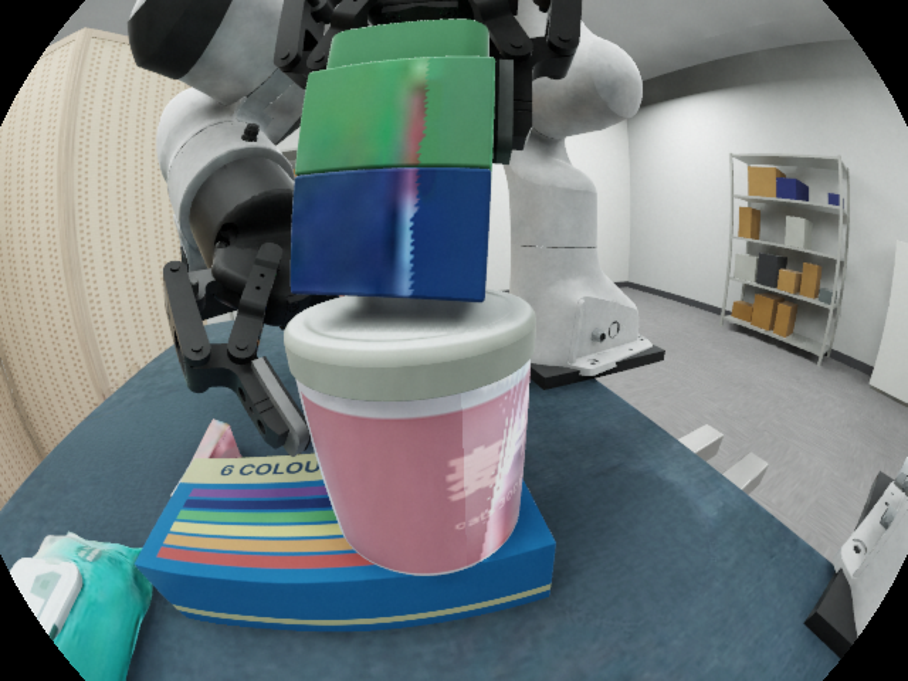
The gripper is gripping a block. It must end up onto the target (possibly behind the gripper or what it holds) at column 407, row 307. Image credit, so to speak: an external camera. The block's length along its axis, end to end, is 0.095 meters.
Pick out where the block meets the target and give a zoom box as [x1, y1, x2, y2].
[190, 0, 730, 540]
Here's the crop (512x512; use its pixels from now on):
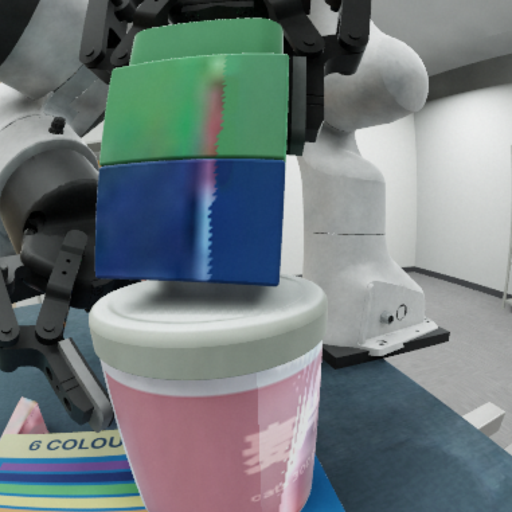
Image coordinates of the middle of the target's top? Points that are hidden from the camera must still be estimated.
(206, 290)
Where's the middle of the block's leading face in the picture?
(202, 273)
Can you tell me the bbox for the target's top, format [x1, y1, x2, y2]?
[89, 269, 324, 333]
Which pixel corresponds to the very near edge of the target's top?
(210, 332)
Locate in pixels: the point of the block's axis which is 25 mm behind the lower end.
(204, 210)
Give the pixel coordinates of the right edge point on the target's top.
(319, 282)
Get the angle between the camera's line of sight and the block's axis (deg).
85
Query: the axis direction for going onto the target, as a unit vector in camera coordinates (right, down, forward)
[0.04, 0.94, 0.33]
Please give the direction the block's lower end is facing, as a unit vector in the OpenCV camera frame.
[-0.05, 0.97, 0.23]
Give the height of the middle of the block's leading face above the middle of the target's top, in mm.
7
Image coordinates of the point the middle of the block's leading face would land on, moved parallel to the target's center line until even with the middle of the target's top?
(203, 290)
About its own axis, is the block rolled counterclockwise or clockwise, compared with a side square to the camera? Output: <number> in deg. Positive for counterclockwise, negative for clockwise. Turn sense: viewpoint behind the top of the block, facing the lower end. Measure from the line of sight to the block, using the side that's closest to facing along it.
-14
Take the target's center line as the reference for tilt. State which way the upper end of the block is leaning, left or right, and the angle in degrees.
Right, 6 degrees
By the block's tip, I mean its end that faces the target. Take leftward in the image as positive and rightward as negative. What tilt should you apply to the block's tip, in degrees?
-6°
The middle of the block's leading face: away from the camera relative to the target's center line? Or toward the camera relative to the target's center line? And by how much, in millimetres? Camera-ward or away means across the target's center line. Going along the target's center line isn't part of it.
Hard to tell from this view: probably between 6 mm toward and 4 mm away. I'd look again from closer, or from another side.
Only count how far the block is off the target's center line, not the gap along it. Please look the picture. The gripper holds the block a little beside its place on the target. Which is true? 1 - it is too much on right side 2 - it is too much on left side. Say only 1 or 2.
2
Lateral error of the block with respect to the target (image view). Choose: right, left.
Left
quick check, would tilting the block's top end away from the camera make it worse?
yes
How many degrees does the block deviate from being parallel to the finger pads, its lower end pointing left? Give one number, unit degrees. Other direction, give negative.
0
